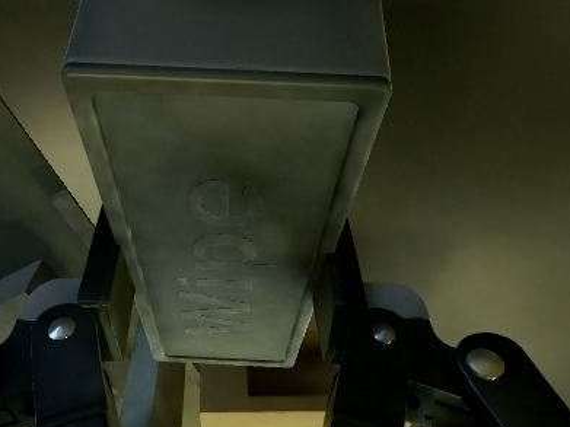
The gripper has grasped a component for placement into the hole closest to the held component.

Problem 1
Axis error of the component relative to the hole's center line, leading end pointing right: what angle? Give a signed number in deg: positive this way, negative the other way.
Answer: -1

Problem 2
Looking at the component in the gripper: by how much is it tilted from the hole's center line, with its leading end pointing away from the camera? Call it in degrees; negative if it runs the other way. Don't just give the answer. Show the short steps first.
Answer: Leading end at (225, 329)
50 mm back along its center line: (226, 260)
If it were straight, that would be at (224, 249)
The difference has a component of 10.3 px toward the camera
At about 2.96 px/mm, that's 10.3 / 2.96 = 3.5 mm
Its back end leans asin(3.5 / 50) = 4° that way, so its leading end points away from the camera
Final answer: 4

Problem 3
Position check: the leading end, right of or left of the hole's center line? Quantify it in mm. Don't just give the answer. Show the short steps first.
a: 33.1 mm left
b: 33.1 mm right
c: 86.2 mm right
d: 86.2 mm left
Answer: Leading end at (225, 329), hole at (307, 362)
Gap along the axis ≈ 32.6 mm
Pushed straight in, it lands at (225, 365)
Its miss has a component of 80.4 px left
Scale that way ≈ 2.43 px/mm
Offset = 80.4 / 2.43 = 33.1 mm
Final answer: a

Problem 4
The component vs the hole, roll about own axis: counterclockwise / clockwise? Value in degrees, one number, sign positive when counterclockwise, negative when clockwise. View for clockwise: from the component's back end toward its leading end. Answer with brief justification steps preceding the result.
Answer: Across its leading end, its midline runs from (158, 326) to (292, 333)
Matched to the hole, that would run from (158, 329) to (292, 329)
So it's rolled about 3° clockwise
Final answer: -3

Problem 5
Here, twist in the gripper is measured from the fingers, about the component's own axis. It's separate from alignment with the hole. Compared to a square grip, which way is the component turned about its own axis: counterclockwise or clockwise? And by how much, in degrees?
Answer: Clockwise, 3°

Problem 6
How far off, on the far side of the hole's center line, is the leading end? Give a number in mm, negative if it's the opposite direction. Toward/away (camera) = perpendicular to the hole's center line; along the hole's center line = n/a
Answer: -7.2
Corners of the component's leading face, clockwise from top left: (162, 293), (292, 299), (292, 368), (154, 361)
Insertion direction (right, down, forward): [0.00, 0.53, 0.85]
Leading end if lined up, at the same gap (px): (318, 326)
